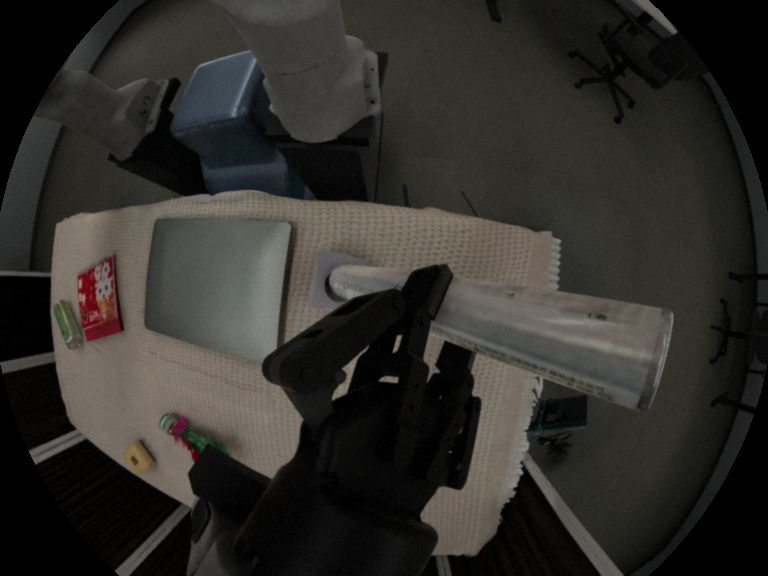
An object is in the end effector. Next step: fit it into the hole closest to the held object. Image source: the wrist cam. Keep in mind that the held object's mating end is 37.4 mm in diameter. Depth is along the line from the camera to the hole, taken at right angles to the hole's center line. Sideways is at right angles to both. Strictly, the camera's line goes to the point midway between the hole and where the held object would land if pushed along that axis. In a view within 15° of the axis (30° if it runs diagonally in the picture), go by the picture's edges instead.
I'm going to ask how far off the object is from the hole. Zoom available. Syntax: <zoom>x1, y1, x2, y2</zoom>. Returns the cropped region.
<zoom>300, 220, 400, 320</zoom>
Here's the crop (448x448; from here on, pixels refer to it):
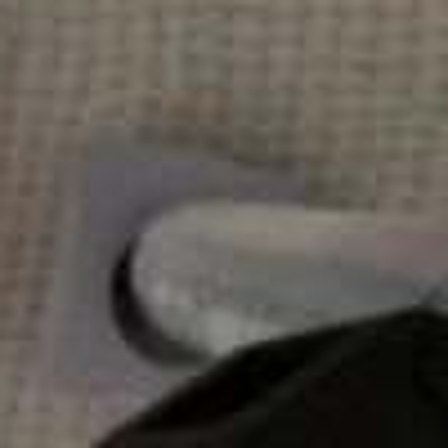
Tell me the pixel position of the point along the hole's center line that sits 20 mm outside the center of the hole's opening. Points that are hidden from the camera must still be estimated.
(204, 286)
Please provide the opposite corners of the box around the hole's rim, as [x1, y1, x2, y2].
[111, 228, 244, 368]
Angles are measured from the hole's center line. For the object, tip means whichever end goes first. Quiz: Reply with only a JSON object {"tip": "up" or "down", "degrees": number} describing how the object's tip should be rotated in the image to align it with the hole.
{"tip": "down", "degrees": 14}
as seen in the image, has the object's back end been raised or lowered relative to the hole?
it's been lowered.
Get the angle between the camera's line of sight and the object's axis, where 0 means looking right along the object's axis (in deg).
21°
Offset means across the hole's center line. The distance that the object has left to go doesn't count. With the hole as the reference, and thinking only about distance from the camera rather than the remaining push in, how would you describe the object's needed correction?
Closer to the camera
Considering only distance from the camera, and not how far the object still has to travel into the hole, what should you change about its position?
Move it closer to the camera
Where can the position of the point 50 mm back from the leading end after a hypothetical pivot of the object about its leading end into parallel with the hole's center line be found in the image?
(271, 233)
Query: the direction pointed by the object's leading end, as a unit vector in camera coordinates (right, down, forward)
[-0.49, -0.12, 0.87]
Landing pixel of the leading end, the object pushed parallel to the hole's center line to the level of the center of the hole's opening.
(185, 275)
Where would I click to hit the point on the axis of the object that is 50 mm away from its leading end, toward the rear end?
(273, 290)
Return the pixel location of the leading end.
(195, 269)
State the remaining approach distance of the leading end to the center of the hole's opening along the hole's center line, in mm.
Can't tell exactly at this size: probably 4 to 38 mm. A closer look would settle it.
